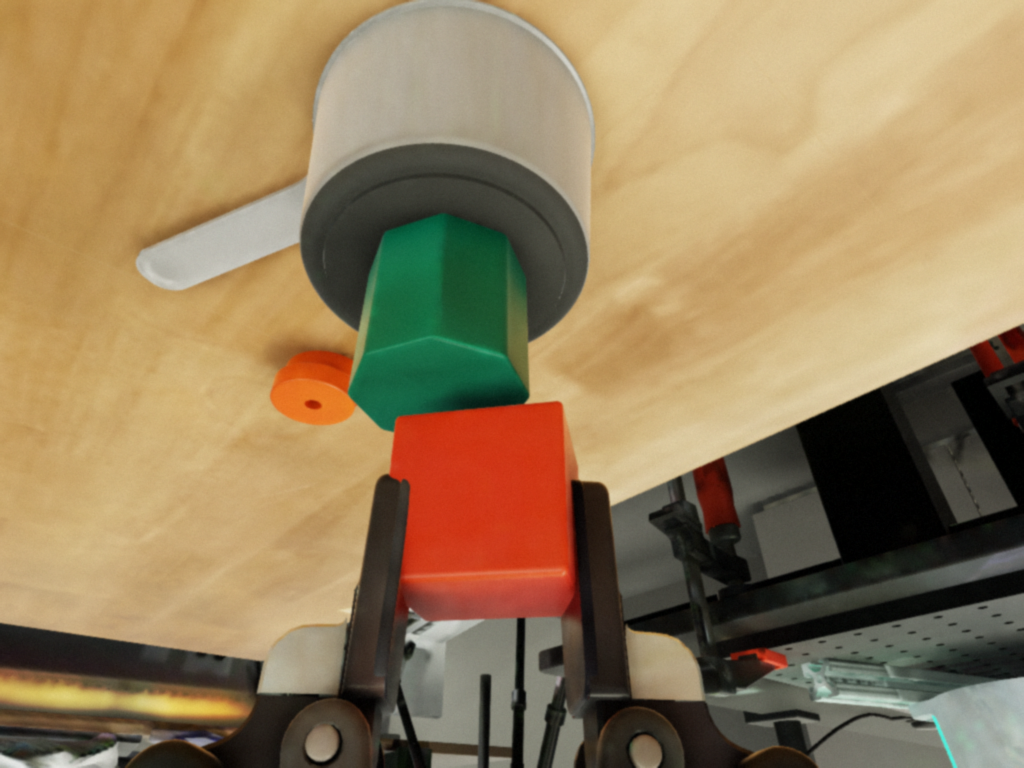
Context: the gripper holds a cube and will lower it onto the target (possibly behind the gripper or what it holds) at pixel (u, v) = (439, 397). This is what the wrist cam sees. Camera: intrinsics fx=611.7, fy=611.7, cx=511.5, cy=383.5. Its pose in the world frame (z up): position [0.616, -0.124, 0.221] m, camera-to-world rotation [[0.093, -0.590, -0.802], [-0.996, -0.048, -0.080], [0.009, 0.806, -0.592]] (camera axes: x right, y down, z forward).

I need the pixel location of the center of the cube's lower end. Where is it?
[492, 440]
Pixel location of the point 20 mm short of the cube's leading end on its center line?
[489, 532]
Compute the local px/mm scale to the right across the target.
4.6
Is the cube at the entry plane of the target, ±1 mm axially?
no
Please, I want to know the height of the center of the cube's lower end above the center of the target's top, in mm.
10.8
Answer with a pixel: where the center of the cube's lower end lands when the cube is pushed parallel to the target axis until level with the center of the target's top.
[492, 398]
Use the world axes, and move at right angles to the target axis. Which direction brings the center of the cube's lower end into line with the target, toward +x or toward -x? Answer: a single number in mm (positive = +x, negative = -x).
-0.5
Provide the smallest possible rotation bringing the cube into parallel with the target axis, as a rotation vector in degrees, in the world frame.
[1, 2, 0]
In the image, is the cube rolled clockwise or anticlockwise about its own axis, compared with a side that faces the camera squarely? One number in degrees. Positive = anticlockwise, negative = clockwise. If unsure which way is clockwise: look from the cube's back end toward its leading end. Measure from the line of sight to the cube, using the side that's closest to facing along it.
+13
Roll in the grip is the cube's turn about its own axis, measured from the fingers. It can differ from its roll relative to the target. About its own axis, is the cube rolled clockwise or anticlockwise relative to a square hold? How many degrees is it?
15 deg anticlockwise
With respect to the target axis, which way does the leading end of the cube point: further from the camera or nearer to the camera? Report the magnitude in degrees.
2 deg nearer
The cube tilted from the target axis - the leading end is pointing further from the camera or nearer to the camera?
nearer
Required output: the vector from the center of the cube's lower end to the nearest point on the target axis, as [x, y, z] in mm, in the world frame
[-0.5, 11.7, 0.0]
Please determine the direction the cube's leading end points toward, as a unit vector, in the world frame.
[0.04, -0.01, -1.00]
